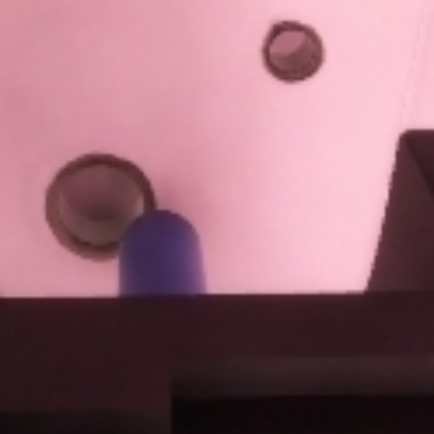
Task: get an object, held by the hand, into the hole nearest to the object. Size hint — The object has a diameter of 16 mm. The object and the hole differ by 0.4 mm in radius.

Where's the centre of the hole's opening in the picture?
(100, 206)
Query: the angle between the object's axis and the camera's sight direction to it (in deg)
23
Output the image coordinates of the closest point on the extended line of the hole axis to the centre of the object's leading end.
(99, 225)
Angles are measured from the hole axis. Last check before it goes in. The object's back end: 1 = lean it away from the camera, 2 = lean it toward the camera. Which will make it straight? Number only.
1
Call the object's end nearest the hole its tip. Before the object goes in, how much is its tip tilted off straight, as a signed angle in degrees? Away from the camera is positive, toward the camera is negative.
+9°
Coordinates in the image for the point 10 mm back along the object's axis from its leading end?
(161, 275)
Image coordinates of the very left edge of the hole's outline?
(58, 206)
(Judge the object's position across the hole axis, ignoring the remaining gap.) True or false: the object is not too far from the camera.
False
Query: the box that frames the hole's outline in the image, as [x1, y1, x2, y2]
[58, 165, 142, 246]
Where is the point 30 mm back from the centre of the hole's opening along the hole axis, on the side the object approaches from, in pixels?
(95, 305)
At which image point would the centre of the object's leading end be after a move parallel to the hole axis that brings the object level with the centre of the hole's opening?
(159, 231)
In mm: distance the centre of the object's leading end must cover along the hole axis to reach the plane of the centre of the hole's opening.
6.7 mm
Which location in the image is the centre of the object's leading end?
(160, 251)
